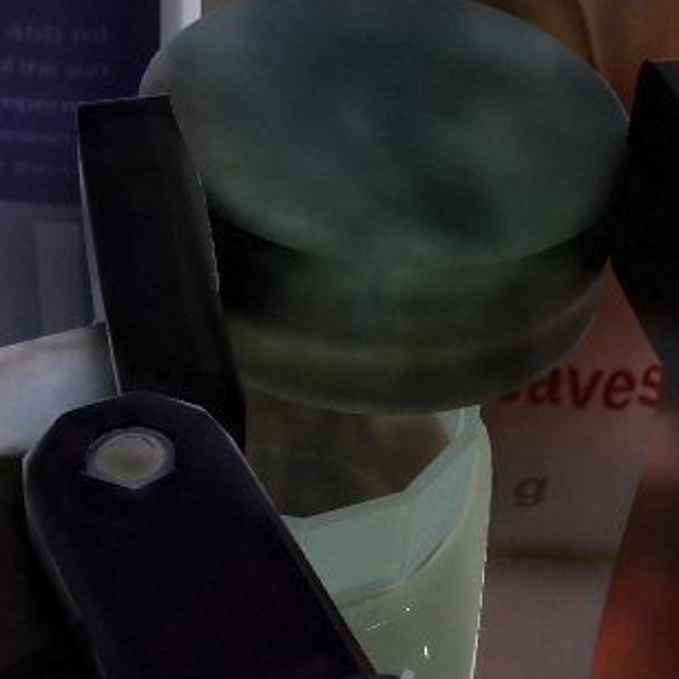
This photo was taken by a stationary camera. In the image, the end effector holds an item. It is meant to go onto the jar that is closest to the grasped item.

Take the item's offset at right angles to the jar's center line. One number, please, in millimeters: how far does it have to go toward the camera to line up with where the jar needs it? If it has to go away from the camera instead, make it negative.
+7 mm
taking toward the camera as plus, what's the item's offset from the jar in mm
-7 mm
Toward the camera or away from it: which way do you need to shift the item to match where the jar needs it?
Toward
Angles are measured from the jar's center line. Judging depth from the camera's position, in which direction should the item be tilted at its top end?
Toward the camera's position
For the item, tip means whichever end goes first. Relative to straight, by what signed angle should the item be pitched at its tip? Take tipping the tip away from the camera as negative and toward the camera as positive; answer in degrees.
-3°
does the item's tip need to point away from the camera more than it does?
yes
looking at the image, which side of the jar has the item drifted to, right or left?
right
